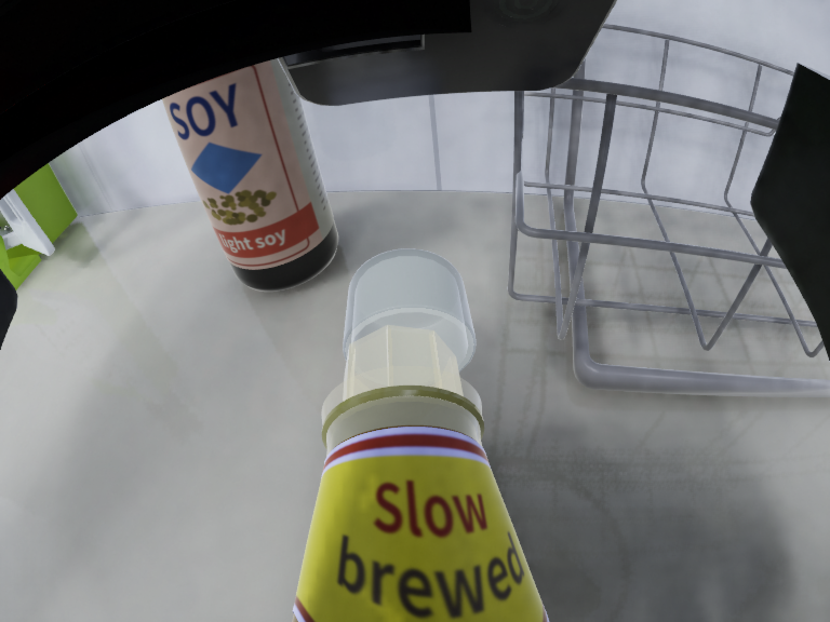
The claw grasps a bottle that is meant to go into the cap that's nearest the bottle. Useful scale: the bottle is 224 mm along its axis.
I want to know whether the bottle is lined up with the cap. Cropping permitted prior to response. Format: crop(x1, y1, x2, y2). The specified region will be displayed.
crop(90, 132, 580, 622)
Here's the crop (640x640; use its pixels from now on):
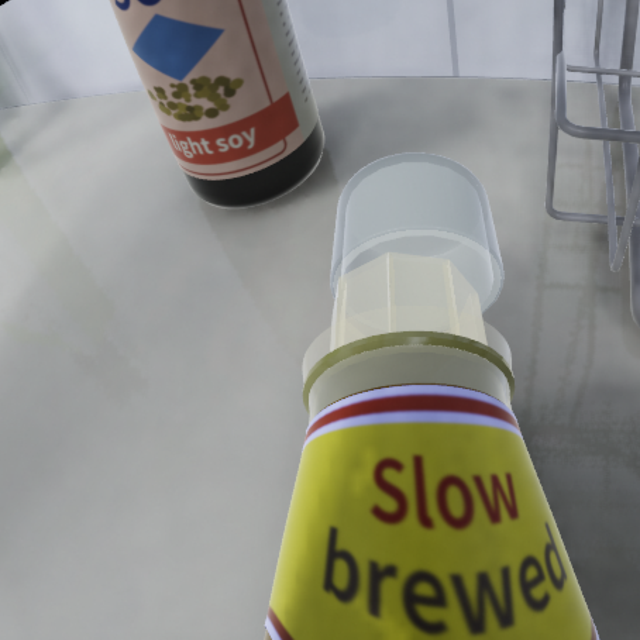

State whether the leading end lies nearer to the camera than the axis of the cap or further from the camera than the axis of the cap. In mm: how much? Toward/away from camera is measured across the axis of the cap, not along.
0.1 mm further

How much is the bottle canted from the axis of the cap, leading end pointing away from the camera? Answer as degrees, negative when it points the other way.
+6

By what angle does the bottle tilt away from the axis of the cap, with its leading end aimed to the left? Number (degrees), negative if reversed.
+1

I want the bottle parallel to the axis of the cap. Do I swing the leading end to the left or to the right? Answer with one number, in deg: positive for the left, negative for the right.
-1
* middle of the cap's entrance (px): (417, 288)
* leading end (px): (403, 304)
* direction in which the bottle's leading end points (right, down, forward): [-0.07, -0.65, 0.75]
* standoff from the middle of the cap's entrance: 3.6 mm
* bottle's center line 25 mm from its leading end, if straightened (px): (408, 435)
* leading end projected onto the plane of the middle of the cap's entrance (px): (403, 289)
